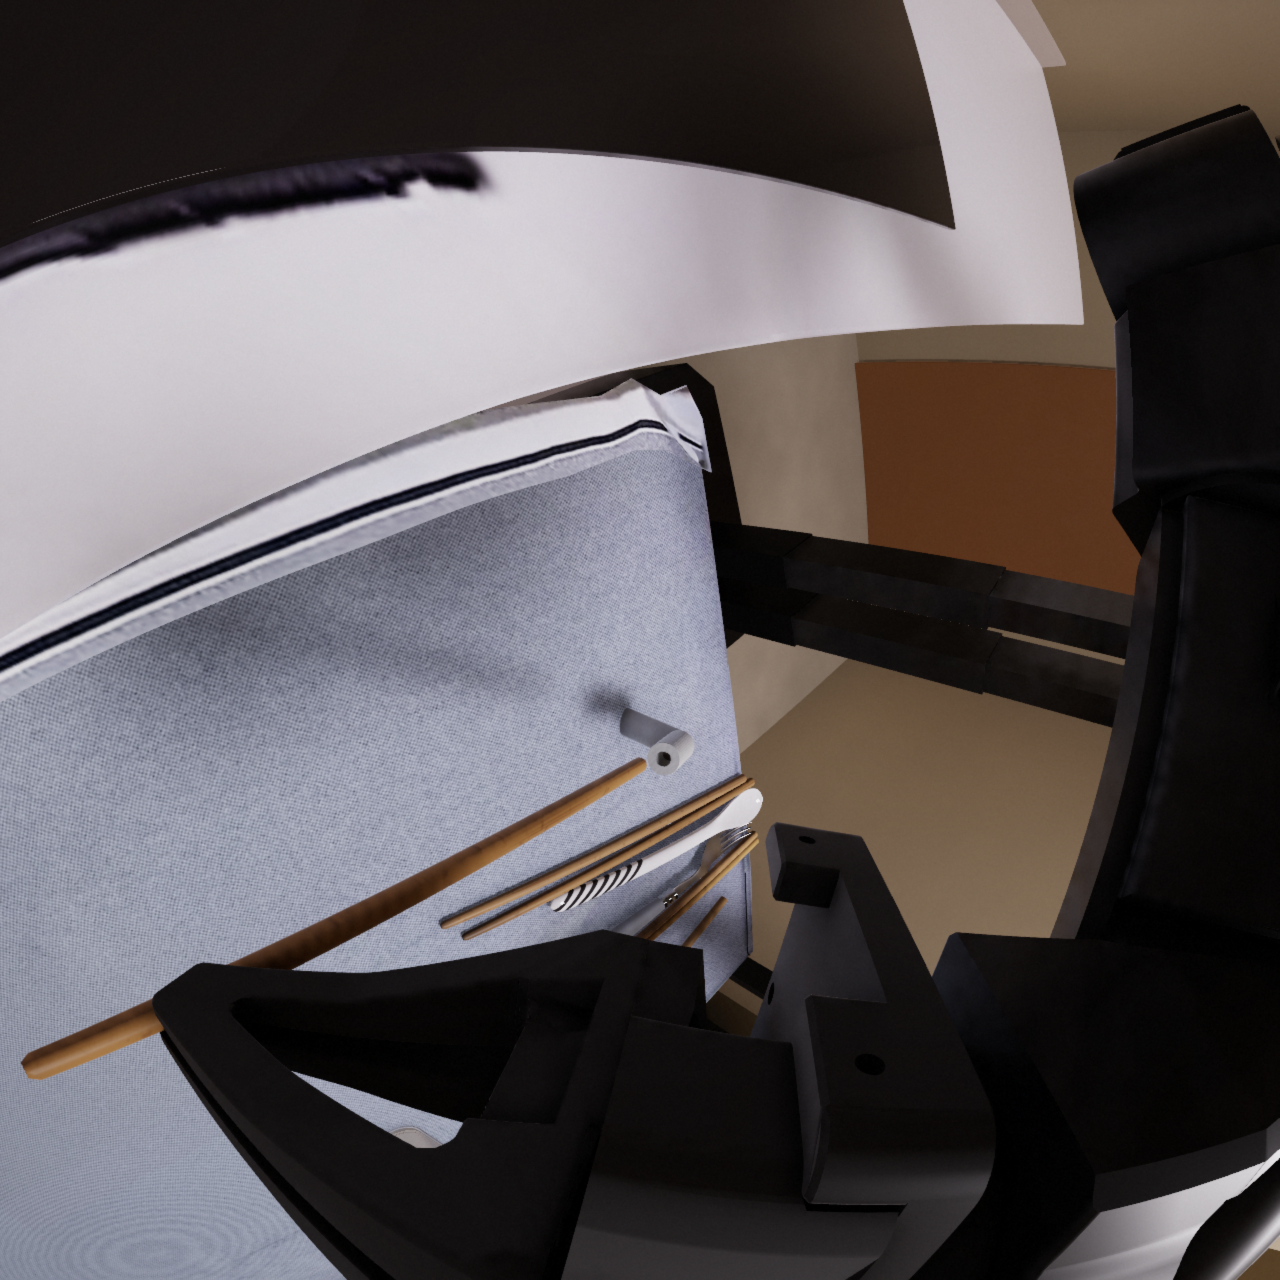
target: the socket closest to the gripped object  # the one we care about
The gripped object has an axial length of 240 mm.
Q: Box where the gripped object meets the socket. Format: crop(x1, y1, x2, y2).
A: crop(600, 700, 700, 800)
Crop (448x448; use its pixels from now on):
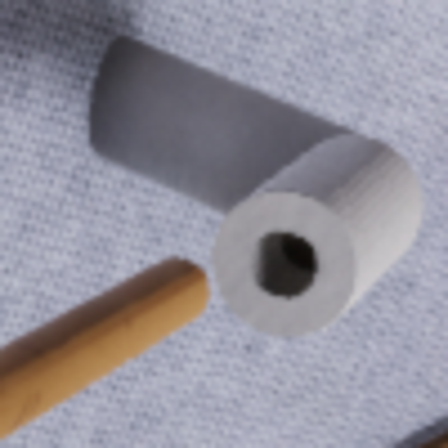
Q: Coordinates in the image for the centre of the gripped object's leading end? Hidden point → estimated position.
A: (181, 287)
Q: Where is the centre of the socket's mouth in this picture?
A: (283, 264)
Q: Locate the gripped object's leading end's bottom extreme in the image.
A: (181, 320)
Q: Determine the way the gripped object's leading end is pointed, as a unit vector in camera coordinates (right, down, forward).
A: [0.38, -0.04, 0.92]
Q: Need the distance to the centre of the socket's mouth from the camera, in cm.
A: 29.8 cm
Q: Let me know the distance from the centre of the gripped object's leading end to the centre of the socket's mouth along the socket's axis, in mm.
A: 28.6
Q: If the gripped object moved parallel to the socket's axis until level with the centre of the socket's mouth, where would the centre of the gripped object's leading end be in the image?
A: (264, 223)
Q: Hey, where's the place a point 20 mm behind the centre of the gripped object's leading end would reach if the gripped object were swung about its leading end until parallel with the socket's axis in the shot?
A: (112, 341)
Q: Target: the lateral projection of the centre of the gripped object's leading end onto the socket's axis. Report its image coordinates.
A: (202, 333)
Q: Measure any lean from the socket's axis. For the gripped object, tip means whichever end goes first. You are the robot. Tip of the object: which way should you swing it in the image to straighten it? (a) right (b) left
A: b
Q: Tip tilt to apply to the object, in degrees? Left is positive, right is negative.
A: +4.5°
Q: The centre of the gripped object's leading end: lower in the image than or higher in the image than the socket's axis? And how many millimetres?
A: 4.4 mm higher
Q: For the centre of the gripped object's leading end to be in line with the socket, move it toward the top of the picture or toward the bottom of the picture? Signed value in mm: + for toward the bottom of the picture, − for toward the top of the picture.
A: 4.4
